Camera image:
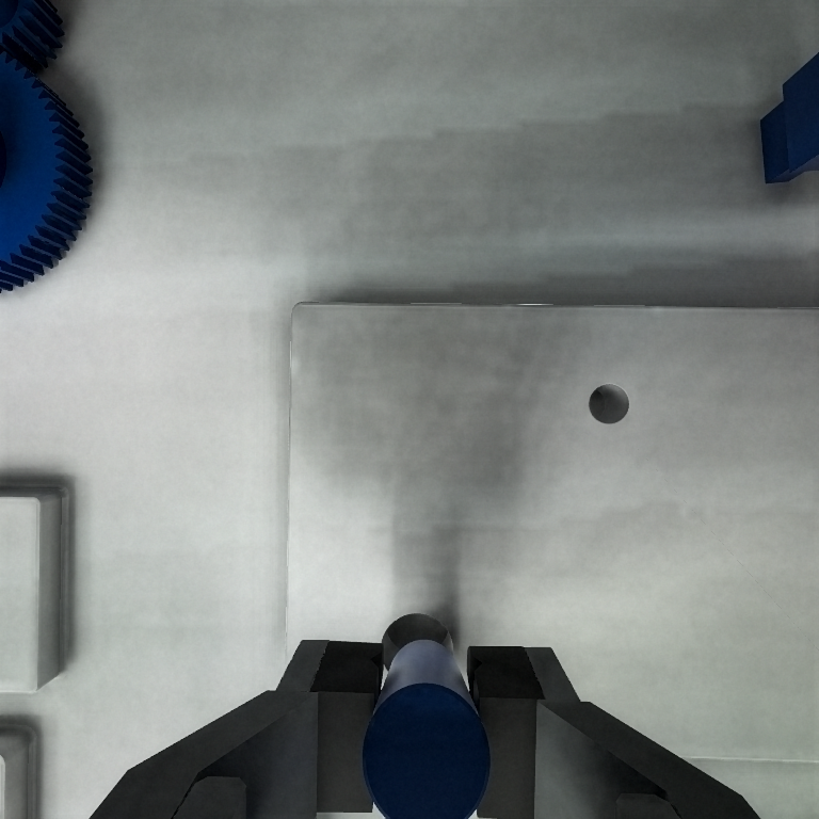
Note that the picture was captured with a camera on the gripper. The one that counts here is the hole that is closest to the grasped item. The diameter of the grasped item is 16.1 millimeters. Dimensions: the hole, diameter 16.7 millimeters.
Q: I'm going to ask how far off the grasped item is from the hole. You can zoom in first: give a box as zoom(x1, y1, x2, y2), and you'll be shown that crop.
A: zoom(310, 480, 630, 800)
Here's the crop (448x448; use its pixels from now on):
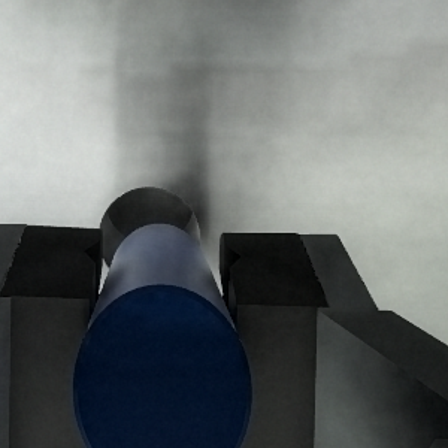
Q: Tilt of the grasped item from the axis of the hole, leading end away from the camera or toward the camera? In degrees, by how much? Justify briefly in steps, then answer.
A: Leading end at [159, 278]
30 mm back along its center line: [160, 330]
If it were straight, that would be at [162, 433]
The difference has a component of 91.2 px toward the camera
At about 8.65 px/mm, that's 91.2 / 8.65 = 10.5 mm
Its tail end leans asin(10.5 / 30) = 20° that way, so its leading end points away from the camera
Answer: 20° away
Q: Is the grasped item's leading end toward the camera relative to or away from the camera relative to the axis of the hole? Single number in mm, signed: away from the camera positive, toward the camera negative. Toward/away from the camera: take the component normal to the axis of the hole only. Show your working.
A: Leading end at [159, 278], hole at [149, 237]
Gap along the axis ≈ 4.8 mm
Pushed straight in, it lands at [159, 262]
Its miss has a component of 24.0 px away from the camera
Scale that way ≈ 5.95 px/mm
Offset = 24.0 / 5.95 = 4.0 mm
Answer: 4.0
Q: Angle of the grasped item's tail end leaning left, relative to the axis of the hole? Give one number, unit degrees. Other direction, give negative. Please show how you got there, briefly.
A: Leading end at [159, 278]
30 mm back along its center line: [160, 330]
If it were straight, that would be at [162, 433]
The difference has a component of 0.9 px left
At about 8.68 px/mm, that's 0.9 / 8.68 = 0.1 mm
Its tail end leans asin(0.1 / 30) = 0° that way
Answer: 0
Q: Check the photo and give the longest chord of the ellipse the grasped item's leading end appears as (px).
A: 115
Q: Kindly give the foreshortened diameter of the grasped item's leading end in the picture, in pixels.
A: 100
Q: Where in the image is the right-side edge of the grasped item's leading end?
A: [210, 279]
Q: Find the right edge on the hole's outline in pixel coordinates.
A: [199, 238]
